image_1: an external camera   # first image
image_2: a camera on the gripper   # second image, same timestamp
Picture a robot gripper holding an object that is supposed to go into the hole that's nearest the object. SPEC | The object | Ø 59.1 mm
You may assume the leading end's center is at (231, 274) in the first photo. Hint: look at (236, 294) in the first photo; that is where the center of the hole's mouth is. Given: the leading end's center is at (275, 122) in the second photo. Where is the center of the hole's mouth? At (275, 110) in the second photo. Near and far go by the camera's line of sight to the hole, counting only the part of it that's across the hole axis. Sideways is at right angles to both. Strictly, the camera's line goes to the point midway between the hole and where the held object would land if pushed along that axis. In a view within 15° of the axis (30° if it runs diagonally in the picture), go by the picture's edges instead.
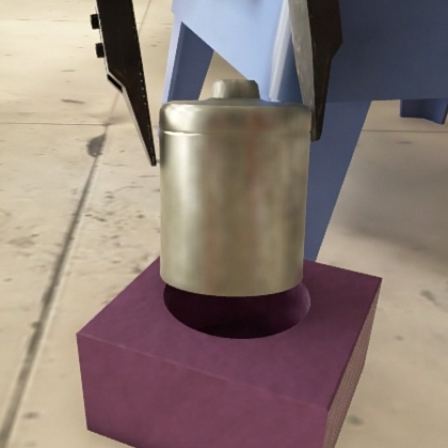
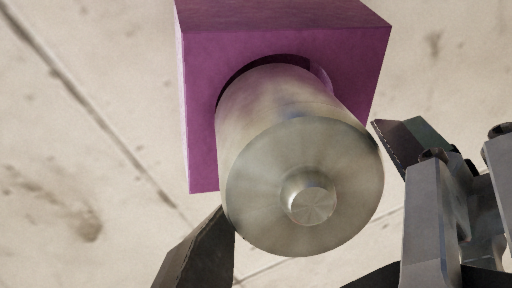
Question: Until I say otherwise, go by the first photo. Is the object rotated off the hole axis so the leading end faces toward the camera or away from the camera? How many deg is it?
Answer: Toward, 15°
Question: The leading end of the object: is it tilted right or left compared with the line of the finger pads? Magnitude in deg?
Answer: Left, 8°
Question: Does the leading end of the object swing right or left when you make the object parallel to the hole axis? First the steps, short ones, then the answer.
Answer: Leading end at (231, 274)
50 mm back along its center line: (234, 151)
If it were straight, that would be at (237, 159)
The difference has a component of 3.7 px left
At about 2.62 px/mm, that's 3.7 / 2.62 = 1.4 mm
Its tail end leans asin(1.4 / 50) = 2° that way, so its leading end points right
Answer: Left
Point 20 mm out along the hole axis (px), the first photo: (239, 253)
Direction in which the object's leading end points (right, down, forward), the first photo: [-0.02, 0.95, 0.31]
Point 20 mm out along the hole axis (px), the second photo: (286, 133)
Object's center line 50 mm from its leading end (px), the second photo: (295, 168)
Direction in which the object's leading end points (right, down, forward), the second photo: [-0.11, -0.40, 0.91]
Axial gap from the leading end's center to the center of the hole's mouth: 9.7 mm
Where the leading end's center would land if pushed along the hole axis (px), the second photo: (270, 112)
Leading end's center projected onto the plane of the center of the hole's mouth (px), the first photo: (230, 293)
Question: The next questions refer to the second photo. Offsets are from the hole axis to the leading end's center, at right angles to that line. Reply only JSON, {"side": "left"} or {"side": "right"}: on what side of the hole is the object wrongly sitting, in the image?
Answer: {"side": "left"}
